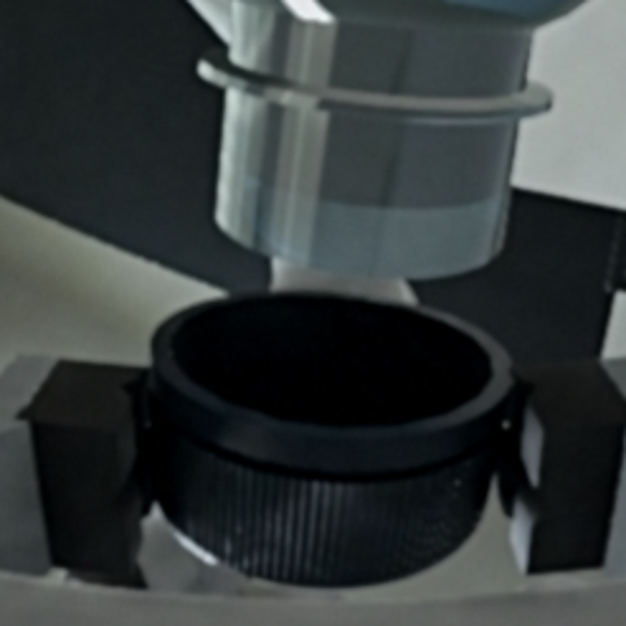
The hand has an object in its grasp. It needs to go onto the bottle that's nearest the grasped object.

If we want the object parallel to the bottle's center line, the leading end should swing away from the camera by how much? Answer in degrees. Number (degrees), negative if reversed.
-4

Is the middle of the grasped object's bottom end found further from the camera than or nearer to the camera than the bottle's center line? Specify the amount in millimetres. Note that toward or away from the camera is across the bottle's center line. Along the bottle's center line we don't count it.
nearer, 9.6 mm

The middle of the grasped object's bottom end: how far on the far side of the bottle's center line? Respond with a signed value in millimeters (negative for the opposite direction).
-9.6

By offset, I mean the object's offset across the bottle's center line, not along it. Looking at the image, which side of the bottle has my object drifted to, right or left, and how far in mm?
Left, 1.4 mm

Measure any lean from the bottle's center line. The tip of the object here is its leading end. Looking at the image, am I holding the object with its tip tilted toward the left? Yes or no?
Yes

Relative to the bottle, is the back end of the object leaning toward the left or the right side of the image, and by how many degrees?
Toward the right side, 2 degrees

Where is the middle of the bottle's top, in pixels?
(360, 222)

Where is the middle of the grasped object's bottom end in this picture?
(332, 349)

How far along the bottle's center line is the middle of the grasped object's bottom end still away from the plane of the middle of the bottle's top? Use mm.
11.7 mm

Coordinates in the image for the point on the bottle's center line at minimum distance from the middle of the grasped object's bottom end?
(349, 314)

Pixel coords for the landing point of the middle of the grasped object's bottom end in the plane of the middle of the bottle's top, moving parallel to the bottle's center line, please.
(344, 250)

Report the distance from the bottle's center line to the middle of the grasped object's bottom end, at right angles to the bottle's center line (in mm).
9.7 mm
